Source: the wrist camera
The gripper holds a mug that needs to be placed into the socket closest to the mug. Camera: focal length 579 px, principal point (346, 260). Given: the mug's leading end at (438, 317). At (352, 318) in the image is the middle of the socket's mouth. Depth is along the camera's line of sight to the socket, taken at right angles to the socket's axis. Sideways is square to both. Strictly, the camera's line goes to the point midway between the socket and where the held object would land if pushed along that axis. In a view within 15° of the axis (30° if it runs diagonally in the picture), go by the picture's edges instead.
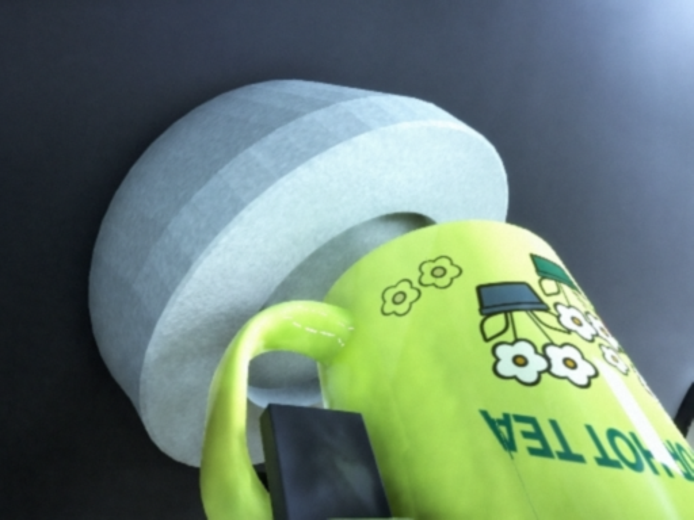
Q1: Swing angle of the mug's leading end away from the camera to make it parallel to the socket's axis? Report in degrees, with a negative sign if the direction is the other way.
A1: -16
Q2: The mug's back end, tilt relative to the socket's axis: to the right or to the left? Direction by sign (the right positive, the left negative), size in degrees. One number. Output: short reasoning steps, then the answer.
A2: Leading end at (438, 317)
50 mm back along its center line: (494, 457)
If it were straight, that would be at (558, 433)
The difference has a component of 63.0 px to the left
At about 3.67 px/mm, that's 63.0 / 3.67 = 17.2 mm
Its back end leans asin(17.2 / 50) = 20° that way, so its leading end points to the right
Answer: -20
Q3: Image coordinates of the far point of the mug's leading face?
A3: (476, 376)
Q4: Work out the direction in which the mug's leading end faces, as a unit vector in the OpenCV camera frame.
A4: [-0.18, -0.67, 0.72]
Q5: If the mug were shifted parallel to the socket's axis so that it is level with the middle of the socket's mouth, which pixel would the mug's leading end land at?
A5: (397, 278)
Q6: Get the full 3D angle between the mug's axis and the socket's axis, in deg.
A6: 25
